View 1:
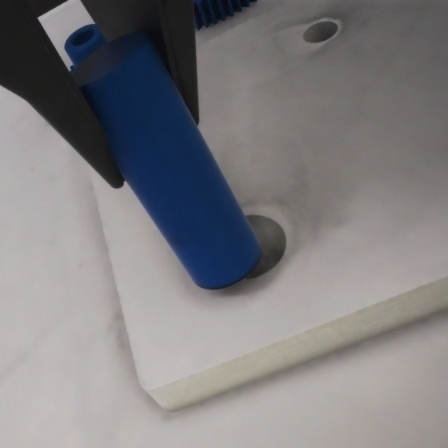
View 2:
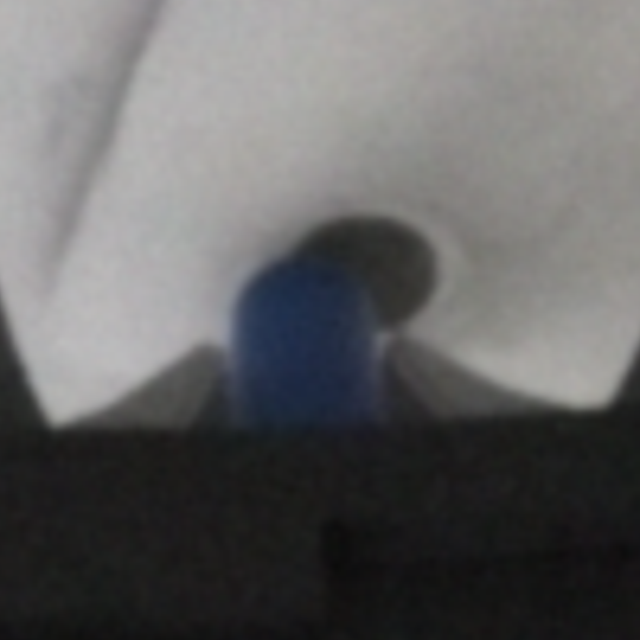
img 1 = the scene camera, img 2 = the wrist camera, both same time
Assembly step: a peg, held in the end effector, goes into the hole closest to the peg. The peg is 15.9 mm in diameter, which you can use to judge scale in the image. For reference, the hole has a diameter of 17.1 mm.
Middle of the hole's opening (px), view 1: (245, 245)
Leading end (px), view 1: (225, 262)
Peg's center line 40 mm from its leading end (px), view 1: (131, 105)
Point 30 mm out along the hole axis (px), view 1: (206, 150)
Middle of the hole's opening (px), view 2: (361, 276)
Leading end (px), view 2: (303, 319)
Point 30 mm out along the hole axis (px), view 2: (373, 450)
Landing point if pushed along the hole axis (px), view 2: (302, 298)
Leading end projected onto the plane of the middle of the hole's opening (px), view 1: (230, 272)

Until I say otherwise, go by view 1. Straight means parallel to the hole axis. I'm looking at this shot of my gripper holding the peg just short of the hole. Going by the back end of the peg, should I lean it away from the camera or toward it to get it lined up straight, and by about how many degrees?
Toward the camera, 13°

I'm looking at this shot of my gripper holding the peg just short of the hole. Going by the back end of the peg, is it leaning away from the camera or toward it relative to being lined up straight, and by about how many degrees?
Away from the camera, 13°

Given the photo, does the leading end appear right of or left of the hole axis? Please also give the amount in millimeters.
Left, 5 mm

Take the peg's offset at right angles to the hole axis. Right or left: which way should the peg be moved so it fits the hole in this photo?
right

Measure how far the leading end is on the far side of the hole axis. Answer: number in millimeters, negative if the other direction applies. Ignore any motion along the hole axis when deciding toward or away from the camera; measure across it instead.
-5

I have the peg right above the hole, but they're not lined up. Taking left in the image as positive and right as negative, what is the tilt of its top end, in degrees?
5°

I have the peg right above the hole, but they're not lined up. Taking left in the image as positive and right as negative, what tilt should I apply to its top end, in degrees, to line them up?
-5°
